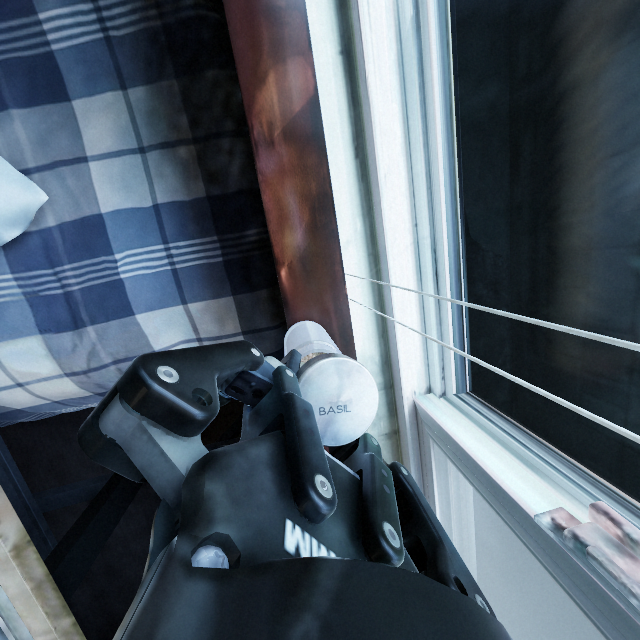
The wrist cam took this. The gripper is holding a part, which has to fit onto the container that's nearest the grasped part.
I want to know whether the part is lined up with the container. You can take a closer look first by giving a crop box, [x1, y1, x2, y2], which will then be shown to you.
[230, 320, 400, 490]
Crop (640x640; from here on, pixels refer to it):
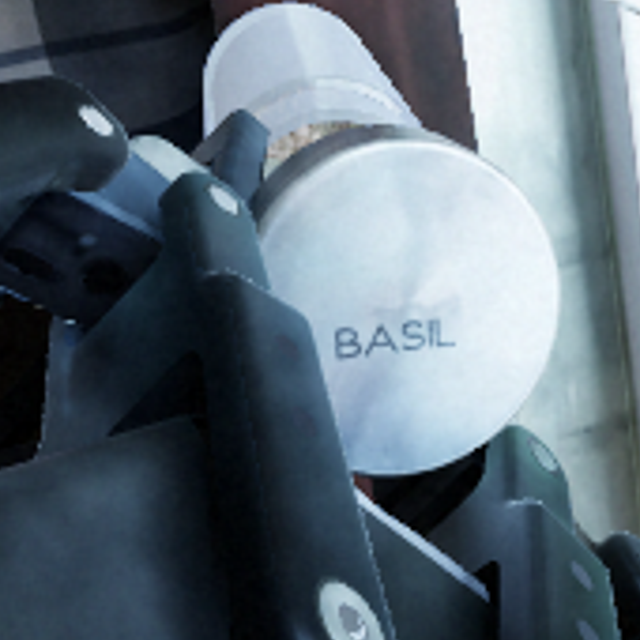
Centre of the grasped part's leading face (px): (376, 279)
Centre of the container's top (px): (333, 215)
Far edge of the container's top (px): (367, 310)
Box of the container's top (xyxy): [223, 109, 439, 317]
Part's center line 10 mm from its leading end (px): (396, 301)
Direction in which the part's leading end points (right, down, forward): [-0.21, -0.02, 0.98]
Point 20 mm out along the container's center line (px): (350, 267)
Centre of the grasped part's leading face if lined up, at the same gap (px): (363, 306)
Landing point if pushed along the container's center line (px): (344, 193)
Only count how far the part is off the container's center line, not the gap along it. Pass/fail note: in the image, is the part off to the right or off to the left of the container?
Off to the right
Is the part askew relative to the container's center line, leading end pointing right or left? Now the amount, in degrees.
7.3° left
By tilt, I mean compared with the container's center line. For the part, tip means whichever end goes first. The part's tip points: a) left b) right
a
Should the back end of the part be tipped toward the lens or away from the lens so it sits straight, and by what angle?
Away from the lens, 8.0°
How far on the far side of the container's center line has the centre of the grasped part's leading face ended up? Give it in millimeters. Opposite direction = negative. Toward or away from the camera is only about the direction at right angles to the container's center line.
-3.2
